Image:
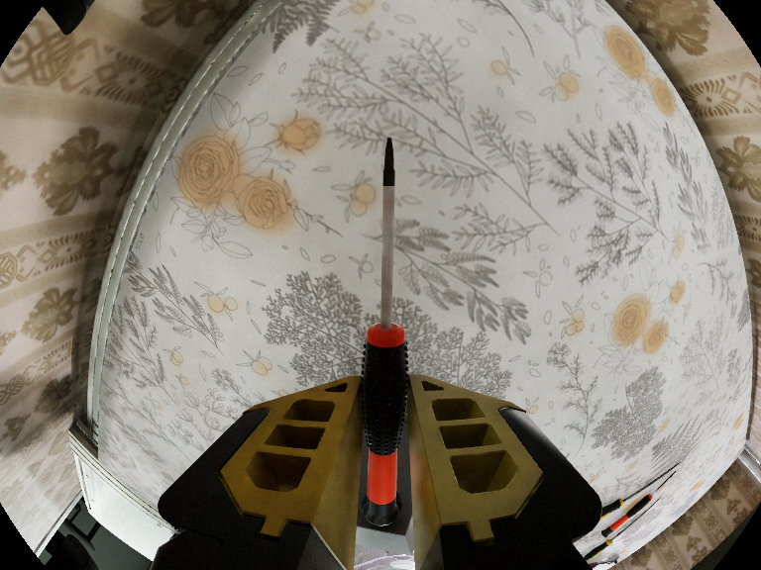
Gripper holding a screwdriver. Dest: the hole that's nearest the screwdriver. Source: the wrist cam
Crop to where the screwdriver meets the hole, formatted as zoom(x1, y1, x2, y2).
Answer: zoom(280, 420, 430, 570)
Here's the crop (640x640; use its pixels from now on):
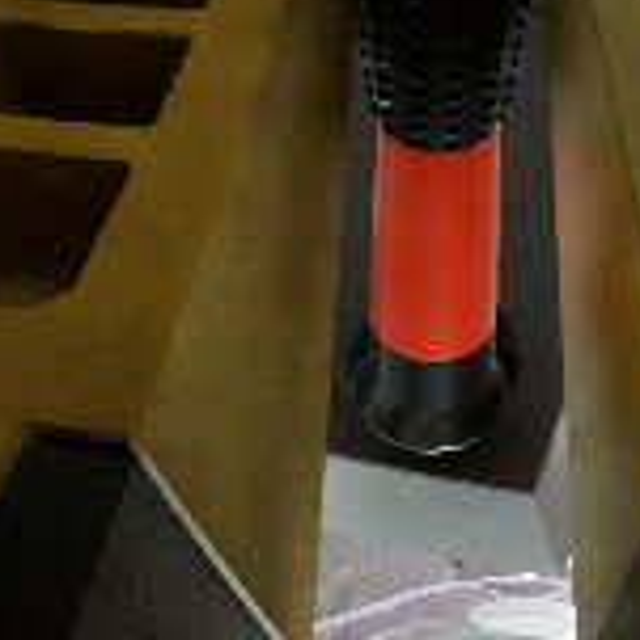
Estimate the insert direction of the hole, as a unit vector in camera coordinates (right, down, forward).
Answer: [0.17, 0.94, 0.29]
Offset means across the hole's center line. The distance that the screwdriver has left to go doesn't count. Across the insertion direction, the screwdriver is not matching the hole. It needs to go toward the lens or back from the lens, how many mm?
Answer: Back from the lens, 6.2 mm.
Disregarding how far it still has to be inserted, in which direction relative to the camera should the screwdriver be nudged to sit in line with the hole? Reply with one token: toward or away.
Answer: away
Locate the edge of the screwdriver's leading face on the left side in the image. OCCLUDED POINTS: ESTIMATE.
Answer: [357, 411]
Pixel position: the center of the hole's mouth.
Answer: [432, 360]
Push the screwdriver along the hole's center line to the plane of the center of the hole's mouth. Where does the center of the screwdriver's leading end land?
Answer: [434, 406]
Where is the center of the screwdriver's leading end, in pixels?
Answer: [430, 396]
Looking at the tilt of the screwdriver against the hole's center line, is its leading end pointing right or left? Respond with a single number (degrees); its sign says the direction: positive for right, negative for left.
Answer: -11
